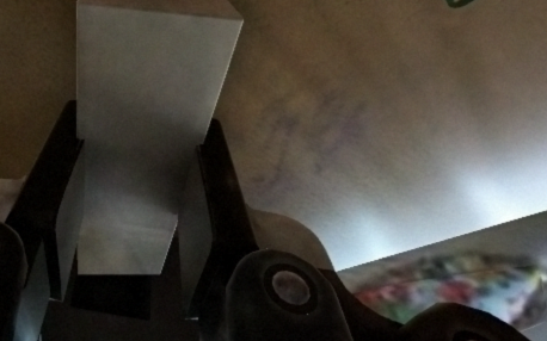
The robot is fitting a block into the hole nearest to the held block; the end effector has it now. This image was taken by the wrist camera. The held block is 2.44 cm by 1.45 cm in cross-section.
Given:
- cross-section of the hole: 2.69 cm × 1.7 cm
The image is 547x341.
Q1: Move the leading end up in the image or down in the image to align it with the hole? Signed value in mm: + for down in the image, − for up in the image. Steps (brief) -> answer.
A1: Leading end at (118, 253), hole at (113, 287)
Gap along the axis ≈ 17.7 mm
Pushed straight in, it lands at (105, 276)
Its miss has a component of 10.6 px up in the image
Scale that way ≈ 2.88 px/mm
Offset = 10.6 / 2.88 = 3.7 mm
=> 3.7
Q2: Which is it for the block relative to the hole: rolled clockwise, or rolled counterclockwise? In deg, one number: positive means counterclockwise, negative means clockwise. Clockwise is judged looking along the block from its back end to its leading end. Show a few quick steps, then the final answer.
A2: Across its leading end, its midline runs from (79, 253) to (157, 253)
Matched to the hole, that would run from (79, 249) to (158, 257)
So it's rolled about 7° counterclockwise
=> 7
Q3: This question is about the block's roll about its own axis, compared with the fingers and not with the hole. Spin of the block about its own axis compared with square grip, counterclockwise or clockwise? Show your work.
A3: Across its leading end, its midline runs from (79, 253) to (157, 253)
Square in the fingers, that would run from (79, 248) to (158, 258)
So it's rolled about 8° counterclockwise
=> counterclockwise
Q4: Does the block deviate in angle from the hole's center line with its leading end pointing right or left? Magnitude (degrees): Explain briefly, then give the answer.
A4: Leading end at (118, 253)
50 mm back along its center line: (138, 121)
If it were straight, that would be at (184, 142)
The difference has a component of 44.1 px left
At about 4.7 px/mm, that's 44.1 / 4.7 = 9.4 mm
Its back end leans asin(9.4 / 50) = 11° that way, so its leading end points right
=> 11° right
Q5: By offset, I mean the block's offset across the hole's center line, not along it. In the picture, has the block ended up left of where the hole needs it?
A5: Yes
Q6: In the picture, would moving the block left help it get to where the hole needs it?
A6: No
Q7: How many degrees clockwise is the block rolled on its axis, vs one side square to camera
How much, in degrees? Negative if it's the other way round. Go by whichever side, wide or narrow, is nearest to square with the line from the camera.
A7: -9
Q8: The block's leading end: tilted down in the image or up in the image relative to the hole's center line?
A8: down
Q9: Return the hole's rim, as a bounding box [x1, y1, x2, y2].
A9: [69, 256, 151, 321]
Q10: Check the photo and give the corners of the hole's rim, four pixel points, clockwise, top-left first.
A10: (79, 256), (151, 271), (150, 321), (69, 306)
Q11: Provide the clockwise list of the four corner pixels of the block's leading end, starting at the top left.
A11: (80, 233), (155, 234), (160, 275), (77, 275)
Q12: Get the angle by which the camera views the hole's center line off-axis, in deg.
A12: 25
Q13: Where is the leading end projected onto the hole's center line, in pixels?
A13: (128, 266)
